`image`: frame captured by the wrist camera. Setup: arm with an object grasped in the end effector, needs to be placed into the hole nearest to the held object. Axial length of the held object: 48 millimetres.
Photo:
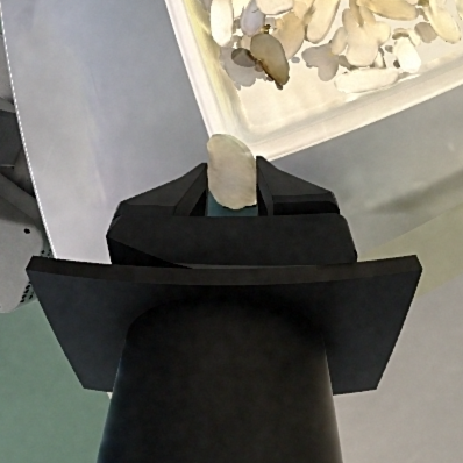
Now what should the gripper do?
Tilt the object's rear end 12 degrees farther from the camera, pivoting on its leading end. Shift the object 5 mm right and 2 mm farther from the camera. Then guide it straight in.
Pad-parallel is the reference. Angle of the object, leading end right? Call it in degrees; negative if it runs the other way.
7
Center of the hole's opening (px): (249, 205)
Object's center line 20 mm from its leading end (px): (232, 179)
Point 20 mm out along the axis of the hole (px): (243, 171)
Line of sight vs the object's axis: 44 degrees
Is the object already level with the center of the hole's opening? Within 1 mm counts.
Yes
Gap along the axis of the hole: 1 mm
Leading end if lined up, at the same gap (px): (249, 203)
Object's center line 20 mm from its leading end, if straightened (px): (232, 174)
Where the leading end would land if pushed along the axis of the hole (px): (239, 209)
